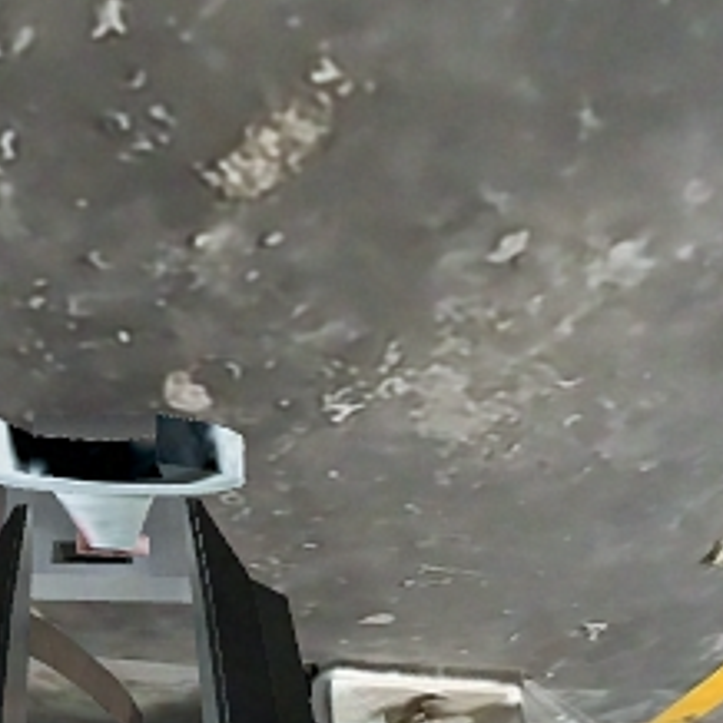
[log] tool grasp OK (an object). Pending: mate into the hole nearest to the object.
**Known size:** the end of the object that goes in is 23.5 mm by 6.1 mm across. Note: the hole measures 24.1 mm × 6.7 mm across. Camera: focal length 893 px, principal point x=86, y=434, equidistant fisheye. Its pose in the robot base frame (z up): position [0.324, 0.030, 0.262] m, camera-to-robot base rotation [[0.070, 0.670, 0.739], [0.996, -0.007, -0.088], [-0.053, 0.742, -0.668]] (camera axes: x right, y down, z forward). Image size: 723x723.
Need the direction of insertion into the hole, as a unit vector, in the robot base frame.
[0.94, 0.00, -0.34]
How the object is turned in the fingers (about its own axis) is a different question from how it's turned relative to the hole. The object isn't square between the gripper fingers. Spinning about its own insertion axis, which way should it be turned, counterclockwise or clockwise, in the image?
counterclockwise
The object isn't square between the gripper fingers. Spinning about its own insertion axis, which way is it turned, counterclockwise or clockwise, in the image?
clockwise
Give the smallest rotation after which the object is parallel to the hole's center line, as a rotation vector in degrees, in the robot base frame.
[1, -13, 3]
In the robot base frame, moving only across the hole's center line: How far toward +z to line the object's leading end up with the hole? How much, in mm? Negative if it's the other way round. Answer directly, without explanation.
1
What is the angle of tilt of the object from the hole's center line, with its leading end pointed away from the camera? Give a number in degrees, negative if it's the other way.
13
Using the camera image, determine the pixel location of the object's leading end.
x=112, y=546
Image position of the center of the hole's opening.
x=92, y=553
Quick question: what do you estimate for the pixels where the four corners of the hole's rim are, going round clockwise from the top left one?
x=58, y=543, x=128, y=544, x=127, y=563, x=57, y=561
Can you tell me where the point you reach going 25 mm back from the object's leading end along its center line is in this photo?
x=112, y=542
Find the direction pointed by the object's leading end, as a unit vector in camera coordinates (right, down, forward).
[0.04, 0.17, 0.98]
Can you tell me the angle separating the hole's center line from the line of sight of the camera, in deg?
16
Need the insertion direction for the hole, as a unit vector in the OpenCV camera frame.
[0.08, 0.38, 0.92]
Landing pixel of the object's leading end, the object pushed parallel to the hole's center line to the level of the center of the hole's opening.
x=113, y=549
